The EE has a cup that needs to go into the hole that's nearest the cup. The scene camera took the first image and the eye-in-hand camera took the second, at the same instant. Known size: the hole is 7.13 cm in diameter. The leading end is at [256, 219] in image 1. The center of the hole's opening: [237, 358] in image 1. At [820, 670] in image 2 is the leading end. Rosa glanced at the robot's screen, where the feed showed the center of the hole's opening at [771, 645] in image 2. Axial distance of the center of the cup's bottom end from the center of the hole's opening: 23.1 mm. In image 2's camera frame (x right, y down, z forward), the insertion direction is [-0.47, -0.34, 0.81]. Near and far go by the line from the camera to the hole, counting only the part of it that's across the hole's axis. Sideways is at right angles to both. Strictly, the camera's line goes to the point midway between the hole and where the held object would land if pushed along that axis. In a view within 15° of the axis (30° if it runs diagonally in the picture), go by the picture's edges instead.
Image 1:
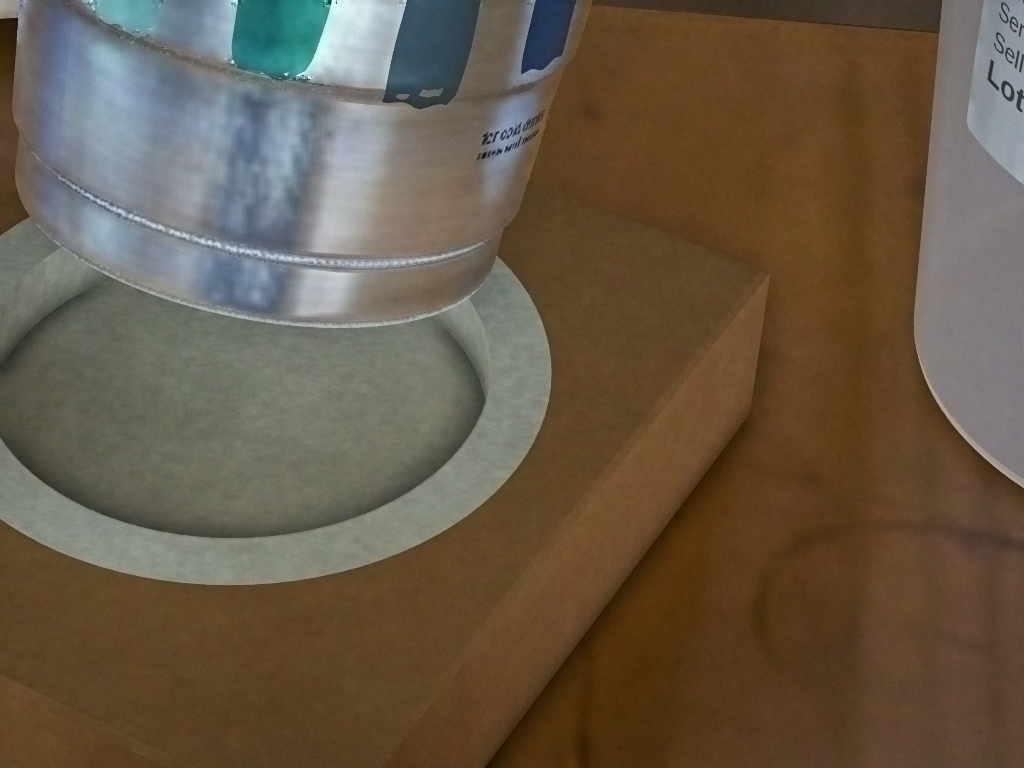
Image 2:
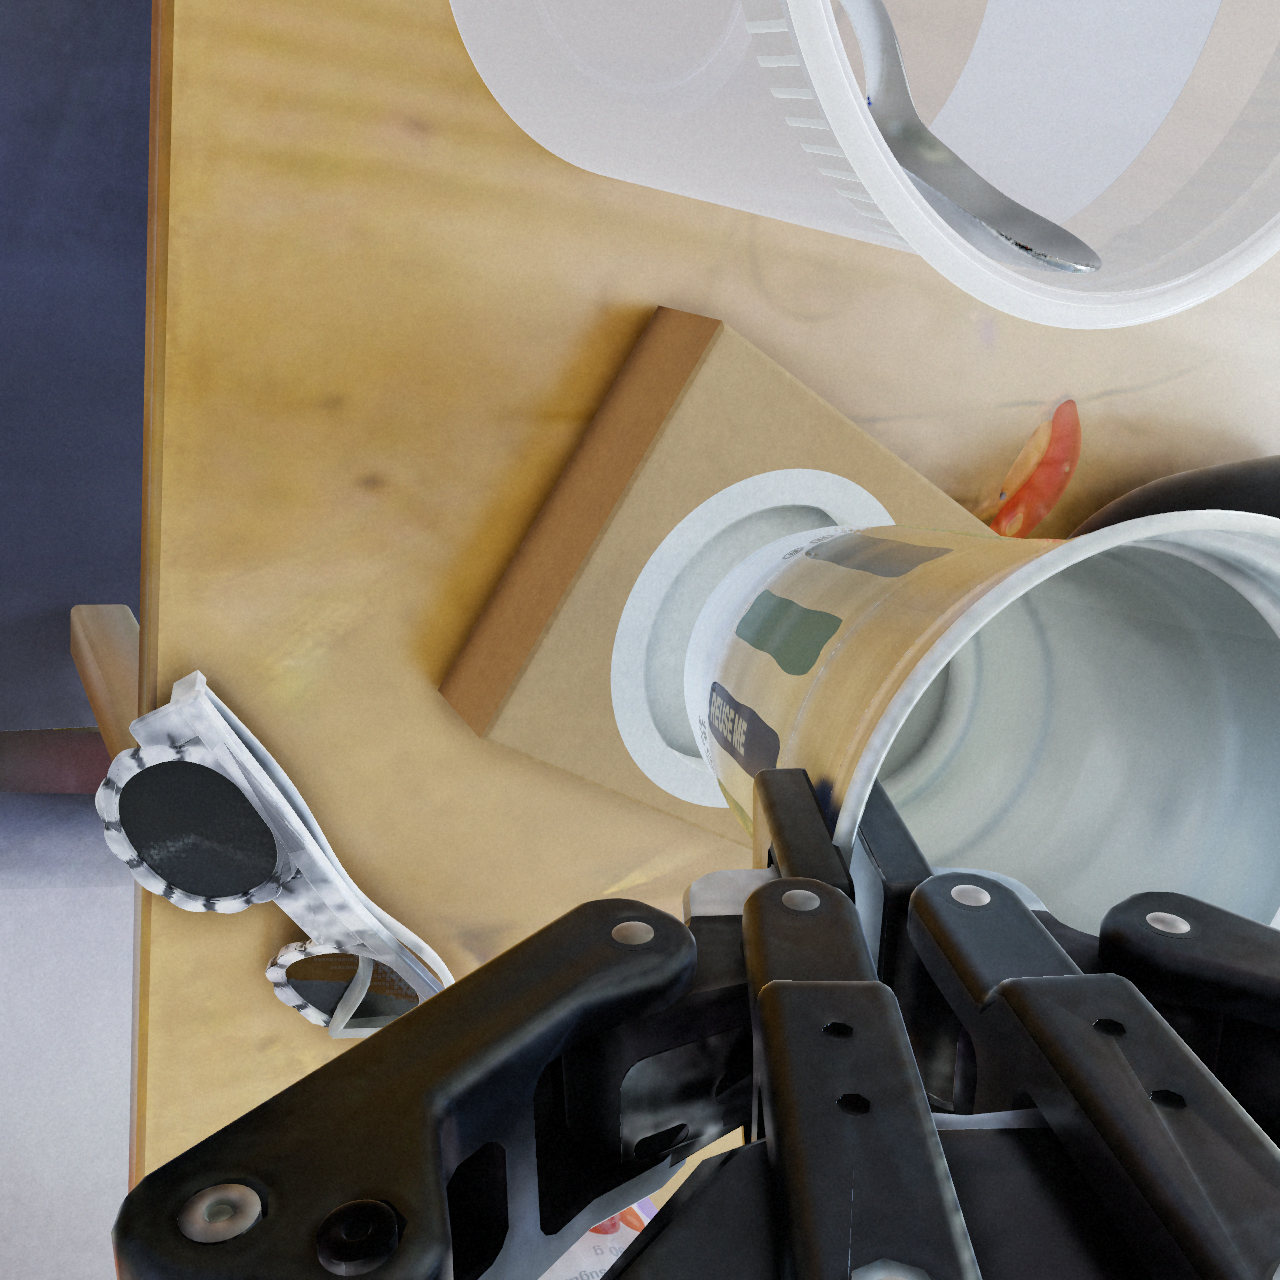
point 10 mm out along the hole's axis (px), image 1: [236, 303]
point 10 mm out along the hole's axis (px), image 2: [794, 660]
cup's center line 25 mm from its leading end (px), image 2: [864, 697]
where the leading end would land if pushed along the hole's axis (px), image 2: [764, 636]
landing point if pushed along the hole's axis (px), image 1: [257, 347]
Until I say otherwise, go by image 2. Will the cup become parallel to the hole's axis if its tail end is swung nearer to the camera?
no
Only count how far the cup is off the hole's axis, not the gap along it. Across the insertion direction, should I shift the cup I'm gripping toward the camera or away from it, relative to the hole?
I should shift it away from the camera.
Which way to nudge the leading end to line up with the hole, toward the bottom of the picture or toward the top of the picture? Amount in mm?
1.0 mm down
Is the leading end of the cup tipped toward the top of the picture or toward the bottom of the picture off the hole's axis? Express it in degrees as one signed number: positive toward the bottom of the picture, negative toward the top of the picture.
0
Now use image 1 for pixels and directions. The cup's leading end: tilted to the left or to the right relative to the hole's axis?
left
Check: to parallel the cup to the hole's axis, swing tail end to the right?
no
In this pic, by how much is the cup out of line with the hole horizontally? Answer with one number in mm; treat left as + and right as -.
-2.8 mm
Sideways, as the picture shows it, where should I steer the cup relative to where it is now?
Further left
